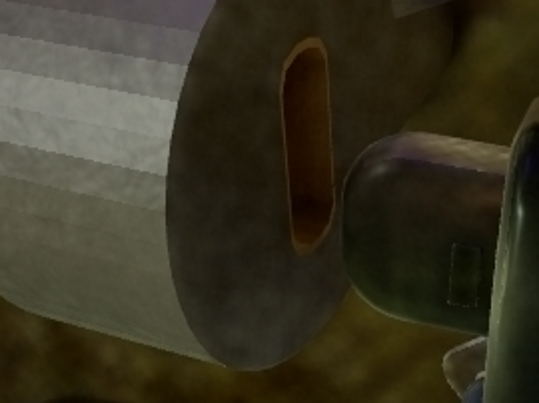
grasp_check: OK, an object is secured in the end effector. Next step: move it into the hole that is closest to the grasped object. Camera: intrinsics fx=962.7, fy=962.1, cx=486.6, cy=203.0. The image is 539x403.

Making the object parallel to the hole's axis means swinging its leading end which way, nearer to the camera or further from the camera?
Further
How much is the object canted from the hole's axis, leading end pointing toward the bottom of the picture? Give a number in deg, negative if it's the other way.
1
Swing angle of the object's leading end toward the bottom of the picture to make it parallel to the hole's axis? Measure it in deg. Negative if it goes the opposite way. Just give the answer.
-1
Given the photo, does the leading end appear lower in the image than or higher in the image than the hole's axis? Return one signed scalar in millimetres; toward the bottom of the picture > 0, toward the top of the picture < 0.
10.5
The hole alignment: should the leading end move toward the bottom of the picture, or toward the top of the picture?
Up
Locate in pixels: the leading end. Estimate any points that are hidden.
(343,216)
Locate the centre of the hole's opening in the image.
(309,150)
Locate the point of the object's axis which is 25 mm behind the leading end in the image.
(479,242)
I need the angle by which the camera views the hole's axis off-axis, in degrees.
63 degrees
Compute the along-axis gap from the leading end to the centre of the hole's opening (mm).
10.8 mm
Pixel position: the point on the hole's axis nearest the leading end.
(362,160)
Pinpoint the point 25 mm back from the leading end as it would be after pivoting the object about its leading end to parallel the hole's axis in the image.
(474,244)
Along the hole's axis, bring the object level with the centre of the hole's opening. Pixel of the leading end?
(290,205)
